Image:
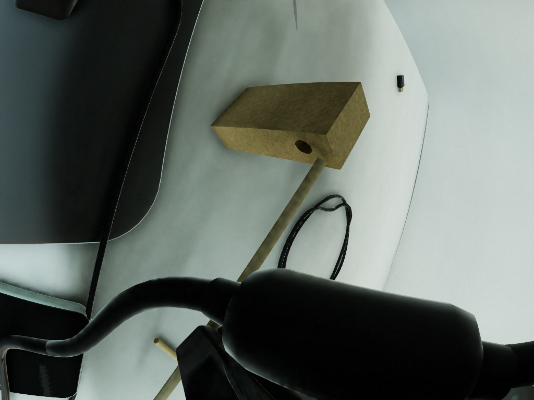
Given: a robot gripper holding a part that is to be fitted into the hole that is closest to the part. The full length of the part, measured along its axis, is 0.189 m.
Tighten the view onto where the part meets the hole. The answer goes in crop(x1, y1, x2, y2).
crop(280, 100, 400, 220)
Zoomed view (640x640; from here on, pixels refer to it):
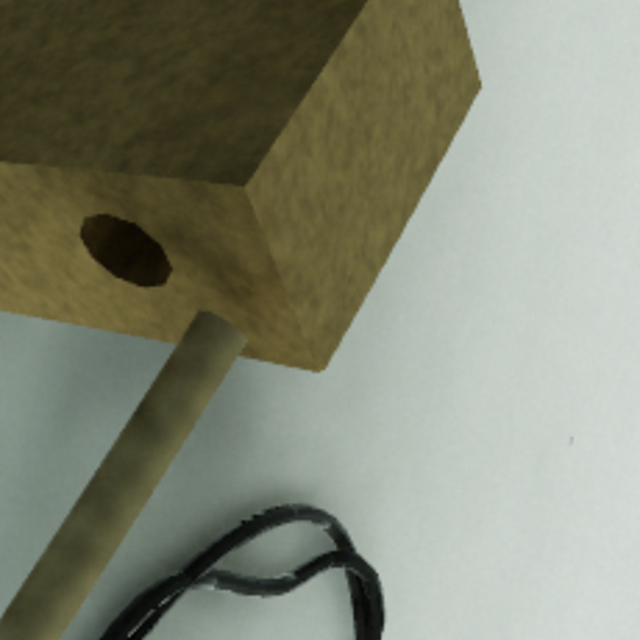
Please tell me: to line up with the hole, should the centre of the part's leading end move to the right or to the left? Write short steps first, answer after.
Leading end at (222, 327), hole at (125, 251)
Gap along the axis ≈ 3.6 mm
Pushed straight in, it lands at (243, 293)
Its miss has a component of 122.0 px to the right
Scale that way ≈ 13.08 px/mm
Offset = 122.0 / 13.08 = 9.3 mm
=> left
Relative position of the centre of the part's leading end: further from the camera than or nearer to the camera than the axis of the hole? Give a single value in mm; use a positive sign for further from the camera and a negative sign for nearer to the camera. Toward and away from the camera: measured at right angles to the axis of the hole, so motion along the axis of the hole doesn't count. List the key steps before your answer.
Leading end at (222, 327), hole at (125, 251)
Gap along the axis ≈ 3.6 mm
Pushed straight in, it lands at (243, 293)
Its miss has a component of 31.5 px nearer to the camera
Scale that way ≈ 6.93 px/mm
Offset = 31.5 / 6.93 = 4.5 mm
=> -4.5
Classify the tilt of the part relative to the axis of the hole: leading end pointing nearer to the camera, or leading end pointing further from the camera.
nearer
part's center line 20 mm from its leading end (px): (78, 554)
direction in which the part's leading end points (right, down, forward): [0.55, -0.84, 0.04]
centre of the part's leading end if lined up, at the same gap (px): (102, 283)
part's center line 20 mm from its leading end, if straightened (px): (86, 539)
